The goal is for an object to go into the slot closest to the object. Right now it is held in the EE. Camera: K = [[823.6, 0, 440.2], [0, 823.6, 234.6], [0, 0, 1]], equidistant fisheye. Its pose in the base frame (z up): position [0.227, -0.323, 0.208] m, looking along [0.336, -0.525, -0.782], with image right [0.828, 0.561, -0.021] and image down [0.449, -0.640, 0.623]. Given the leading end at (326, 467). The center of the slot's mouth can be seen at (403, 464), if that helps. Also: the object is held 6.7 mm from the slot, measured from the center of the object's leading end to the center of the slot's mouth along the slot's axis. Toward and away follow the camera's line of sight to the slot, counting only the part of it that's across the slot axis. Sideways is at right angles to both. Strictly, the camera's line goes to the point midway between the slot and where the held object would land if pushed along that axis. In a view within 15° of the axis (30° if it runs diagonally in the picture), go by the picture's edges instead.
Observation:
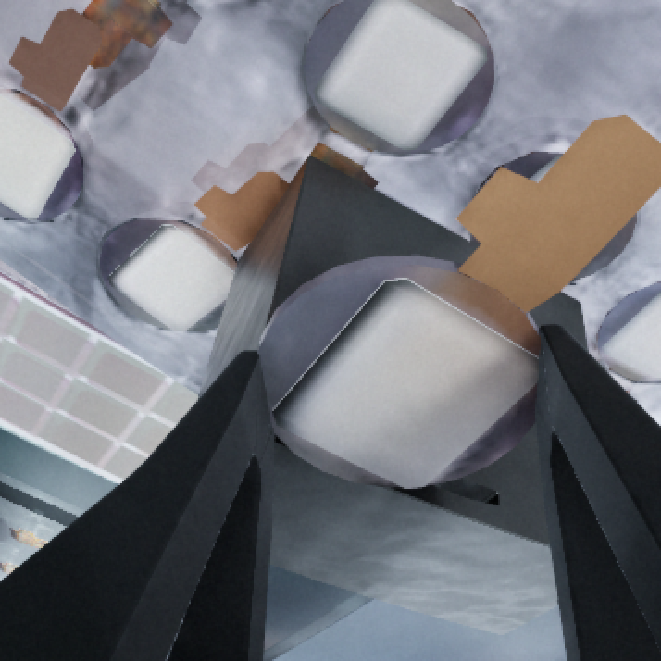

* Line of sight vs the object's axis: 48°
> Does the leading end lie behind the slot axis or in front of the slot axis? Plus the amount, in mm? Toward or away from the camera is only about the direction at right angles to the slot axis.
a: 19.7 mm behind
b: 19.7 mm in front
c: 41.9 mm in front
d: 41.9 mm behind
b
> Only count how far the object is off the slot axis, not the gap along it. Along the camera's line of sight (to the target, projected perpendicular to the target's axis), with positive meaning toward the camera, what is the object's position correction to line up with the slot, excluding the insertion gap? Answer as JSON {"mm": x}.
{"mm": -19.7}
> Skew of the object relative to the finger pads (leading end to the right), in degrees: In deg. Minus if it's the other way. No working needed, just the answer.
-36
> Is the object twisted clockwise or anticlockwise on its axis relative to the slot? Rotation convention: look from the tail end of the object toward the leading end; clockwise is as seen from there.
Clockwise
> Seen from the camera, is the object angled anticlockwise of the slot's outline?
No
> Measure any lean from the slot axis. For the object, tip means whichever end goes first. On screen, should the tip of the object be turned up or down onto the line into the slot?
up
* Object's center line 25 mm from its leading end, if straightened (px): (413, 382)
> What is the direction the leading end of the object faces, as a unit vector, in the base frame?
[-0.03, -0.99, 0.12]
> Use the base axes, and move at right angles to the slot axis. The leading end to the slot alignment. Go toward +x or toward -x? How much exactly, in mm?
17.6 mm +x
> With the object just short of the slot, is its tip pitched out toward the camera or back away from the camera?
Out toward the camera
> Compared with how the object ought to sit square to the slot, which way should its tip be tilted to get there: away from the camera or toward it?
Away from the camera
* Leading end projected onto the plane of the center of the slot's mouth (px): (306, 485)
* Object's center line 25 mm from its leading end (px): (418, 368)
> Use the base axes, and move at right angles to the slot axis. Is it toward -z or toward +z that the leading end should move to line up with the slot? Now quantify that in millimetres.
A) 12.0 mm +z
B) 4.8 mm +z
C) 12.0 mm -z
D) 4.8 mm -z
C
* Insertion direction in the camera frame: [-0.56, 0.64, 0.53]
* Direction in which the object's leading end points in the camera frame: [-0.58, 0.70, 0.41]
